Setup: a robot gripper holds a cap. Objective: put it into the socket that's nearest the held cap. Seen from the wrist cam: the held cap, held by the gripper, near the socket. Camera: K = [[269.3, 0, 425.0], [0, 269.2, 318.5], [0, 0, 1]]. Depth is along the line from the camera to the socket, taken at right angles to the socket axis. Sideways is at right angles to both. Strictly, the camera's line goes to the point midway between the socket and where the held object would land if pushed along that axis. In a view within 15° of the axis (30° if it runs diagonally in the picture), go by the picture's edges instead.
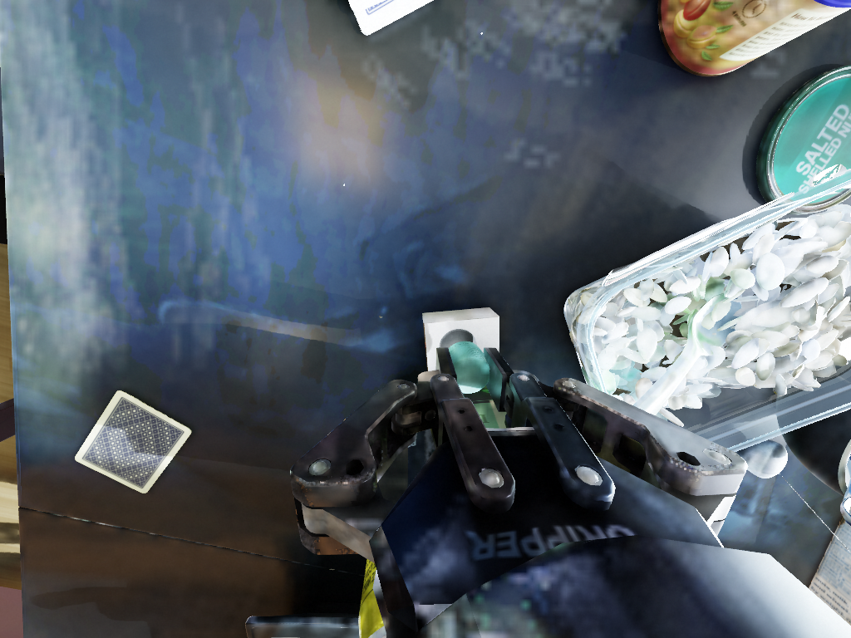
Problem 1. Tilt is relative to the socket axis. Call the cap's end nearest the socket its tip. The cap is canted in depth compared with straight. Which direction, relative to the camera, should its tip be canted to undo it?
Away from the camera
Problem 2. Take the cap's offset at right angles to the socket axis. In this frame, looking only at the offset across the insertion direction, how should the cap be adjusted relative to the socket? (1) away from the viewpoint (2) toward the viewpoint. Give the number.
2
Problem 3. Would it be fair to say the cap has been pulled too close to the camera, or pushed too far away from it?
pushed
